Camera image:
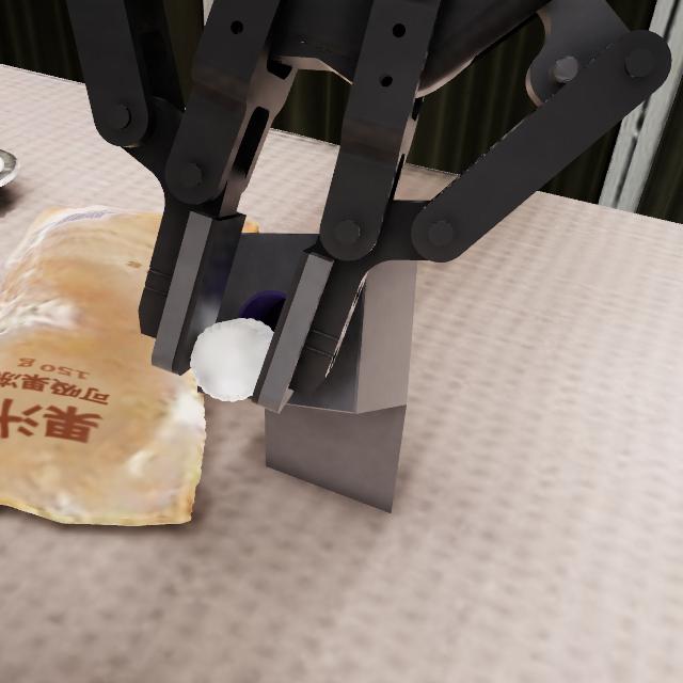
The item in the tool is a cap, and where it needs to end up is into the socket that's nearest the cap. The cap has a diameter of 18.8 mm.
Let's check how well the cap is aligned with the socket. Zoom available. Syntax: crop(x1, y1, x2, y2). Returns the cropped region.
crop(130, 260, 320, 450)
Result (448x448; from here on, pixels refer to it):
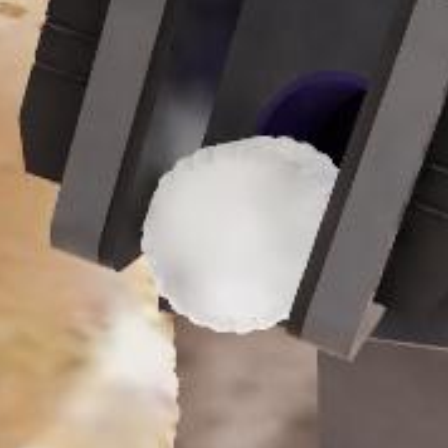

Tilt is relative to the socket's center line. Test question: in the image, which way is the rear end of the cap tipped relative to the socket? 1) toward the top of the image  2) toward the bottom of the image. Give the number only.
2

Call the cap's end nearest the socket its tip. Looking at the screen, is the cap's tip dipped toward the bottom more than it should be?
No

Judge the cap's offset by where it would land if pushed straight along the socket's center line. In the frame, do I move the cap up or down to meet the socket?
up

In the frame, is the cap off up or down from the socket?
down

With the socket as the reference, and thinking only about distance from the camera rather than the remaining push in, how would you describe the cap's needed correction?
Closer to the camera

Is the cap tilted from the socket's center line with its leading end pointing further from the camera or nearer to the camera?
further

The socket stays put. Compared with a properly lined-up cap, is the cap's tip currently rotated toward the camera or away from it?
The tip is rotated 21° away from the camera.
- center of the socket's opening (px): (328, 167)
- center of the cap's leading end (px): (274, 221)
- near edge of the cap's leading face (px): (359, 220)
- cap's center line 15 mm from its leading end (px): (243, 234)
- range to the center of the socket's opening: 19.7 cm
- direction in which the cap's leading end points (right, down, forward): [0.08, -0.07, 0.99]
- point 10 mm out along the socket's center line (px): (279, 165)
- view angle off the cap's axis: 13°
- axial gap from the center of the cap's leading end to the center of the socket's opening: 6.3 mm
